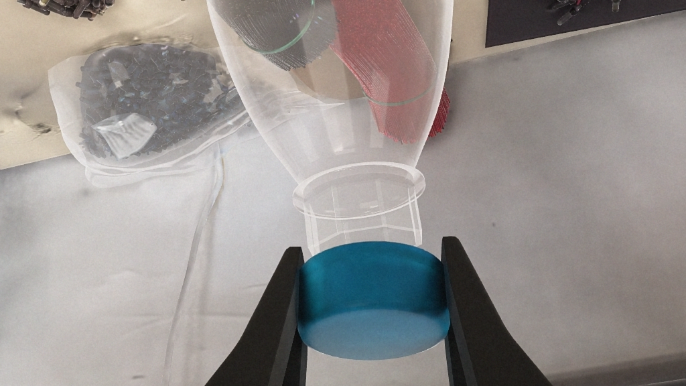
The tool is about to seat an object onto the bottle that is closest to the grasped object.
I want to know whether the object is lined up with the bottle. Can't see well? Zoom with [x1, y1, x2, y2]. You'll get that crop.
[270, 136, 520, 386]
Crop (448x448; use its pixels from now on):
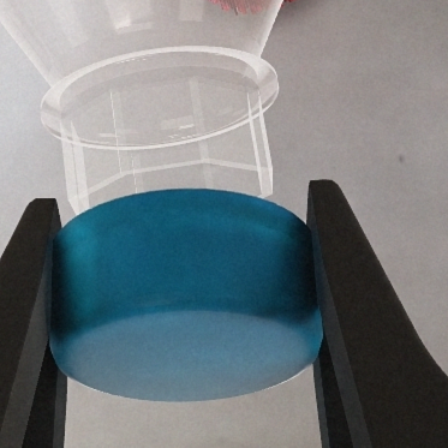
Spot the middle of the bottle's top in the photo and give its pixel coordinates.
x=172, y=196
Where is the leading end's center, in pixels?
x=182, y=250
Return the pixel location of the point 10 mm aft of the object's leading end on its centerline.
x=185, y=325
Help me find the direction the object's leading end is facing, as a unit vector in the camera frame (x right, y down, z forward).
[-0.02, -0.84, 0.54]
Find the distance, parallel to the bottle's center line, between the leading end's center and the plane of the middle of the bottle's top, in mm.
7.0 mm
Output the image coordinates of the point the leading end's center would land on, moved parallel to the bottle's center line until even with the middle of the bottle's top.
x=174, y=196
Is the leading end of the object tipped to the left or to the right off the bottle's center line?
Right
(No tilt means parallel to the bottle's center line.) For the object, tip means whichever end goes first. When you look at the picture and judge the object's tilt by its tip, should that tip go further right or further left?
The tip should go further left.
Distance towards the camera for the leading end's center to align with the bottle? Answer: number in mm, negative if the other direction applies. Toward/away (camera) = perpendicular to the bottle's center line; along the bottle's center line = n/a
0.1
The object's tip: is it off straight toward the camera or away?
Away, by 11°.
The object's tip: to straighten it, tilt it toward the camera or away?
Toward, by 11°.
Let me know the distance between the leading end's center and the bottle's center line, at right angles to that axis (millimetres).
0.2
